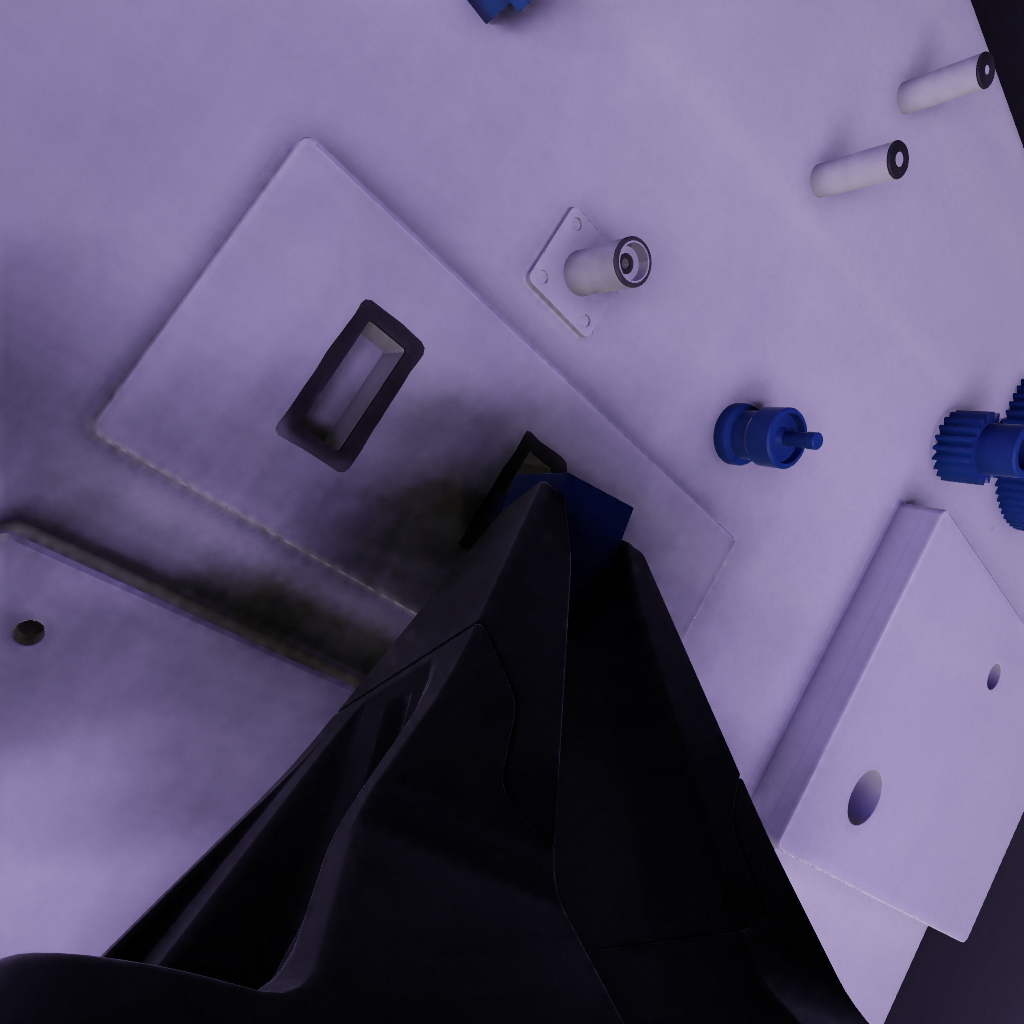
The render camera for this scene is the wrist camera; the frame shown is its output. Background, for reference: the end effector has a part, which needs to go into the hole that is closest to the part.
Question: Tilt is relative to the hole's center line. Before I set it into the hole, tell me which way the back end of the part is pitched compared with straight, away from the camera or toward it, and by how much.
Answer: Toward the camera by 8°
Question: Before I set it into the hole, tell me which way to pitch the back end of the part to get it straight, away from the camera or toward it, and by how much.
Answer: Away from the camera by 8°
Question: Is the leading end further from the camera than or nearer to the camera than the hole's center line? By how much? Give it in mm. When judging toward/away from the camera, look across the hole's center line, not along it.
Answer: Nearer, 4.4 mm
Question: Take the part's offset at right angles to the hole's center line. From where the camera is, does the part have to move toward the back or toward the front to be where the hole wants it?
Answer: back
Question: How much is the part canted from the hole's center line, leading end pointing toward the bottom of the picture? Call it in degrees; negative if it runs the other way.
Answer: 6
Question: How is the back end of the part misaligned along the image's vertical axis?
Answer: Tilted up
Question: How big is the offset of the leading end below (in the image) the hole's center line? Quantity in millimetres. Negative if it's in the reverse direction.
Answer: 7.9
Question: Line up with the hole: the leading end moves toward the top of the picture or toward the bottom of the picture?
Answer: Up
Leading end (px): (495, 544)
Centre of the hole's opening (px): (522, 506)
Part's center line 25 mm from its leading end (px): (568, 558)
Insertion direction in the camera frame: [-0.52, -0.17, 0.84]
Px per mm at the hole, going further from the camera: 4.6
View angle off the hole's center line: 34°
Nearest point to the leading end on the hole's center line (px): (530, 509)
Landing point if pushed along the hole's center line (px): (488, 541)
